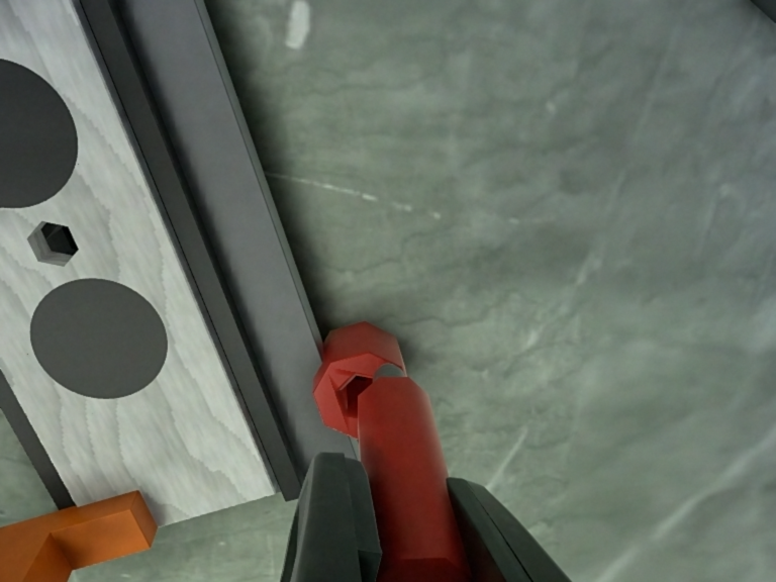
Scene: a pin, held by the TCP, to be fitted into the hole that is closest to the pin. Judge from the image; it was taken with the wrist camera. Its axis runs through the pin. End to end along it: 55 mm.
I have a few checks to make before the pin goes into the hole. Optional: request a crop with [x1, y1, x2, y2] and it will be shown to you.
[270, 250, 500, 480]
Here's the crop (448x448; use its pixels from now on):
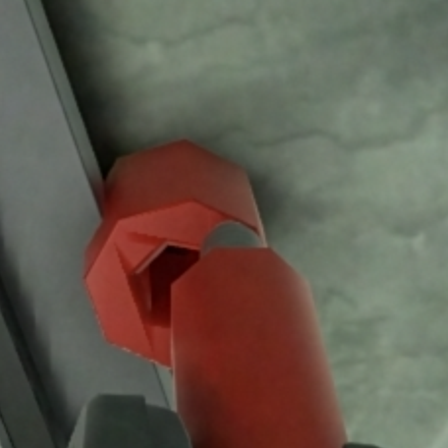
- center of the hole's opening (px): [181, 286]
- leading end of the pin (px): [229, 237]
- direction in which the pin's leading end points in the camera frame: [-0.07, -0.36, 0.93]
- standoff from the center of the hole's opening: 2.0 mm
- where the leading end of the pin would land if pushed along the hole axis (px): [227, 227]
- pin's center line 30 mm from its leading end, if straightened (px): [261, 420]
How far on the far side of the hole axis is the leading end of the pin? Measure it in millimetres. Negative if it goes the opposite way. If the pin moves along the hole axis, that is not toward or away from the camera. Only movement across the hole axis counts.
-5.8
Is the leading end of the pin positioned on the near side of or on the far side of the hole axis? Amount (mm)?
near side, 5.8 mm
